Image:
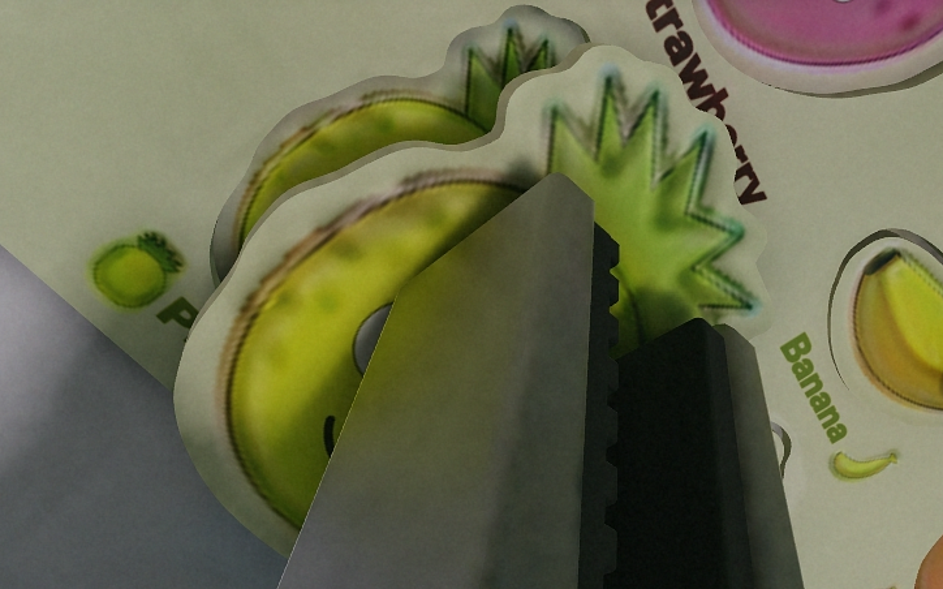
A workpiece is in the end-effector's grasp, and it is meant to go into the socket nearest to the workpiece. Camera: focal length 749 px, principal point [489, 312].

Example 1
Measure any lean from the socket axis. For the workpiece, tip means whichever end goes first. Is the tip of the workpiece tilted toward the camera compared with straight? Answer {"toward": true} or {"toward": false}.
{"toward": false}

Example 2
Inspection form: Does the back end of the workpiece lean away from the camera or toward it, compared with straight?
The back end leans 3° toward the camera.

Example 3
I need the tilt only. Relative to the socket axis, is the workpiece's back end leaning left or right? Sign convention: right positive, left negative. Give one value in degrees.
+5

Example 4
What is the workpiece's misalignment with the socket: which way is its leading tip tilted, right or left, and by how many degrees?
Left, 5 degrees
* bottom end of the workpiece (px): [488, 340]
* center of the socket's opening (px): [450, 240]
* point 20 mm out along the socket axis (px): [472, 307]
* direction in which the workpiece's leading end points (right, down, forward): [-0.24, -0.39, 0.89]

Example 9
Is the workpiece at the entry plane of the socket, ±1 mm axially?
no
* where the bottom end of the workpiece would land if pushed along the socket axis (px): [453, 235]
